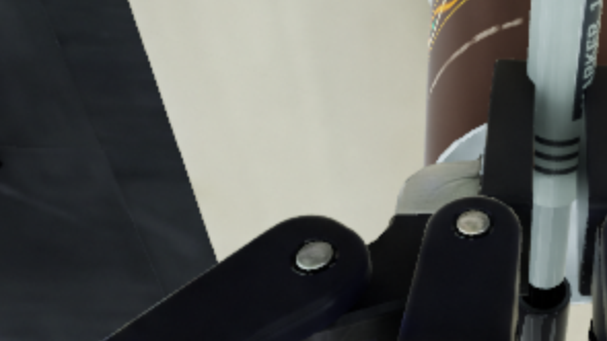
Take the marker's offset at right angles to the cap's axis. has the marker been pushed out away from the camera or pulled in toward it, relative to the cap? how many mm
pushed out away from the camera, 1.9 mm

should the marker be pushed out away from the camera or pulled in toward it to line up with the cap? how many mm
pulled in toward the camera, 1.9 mm
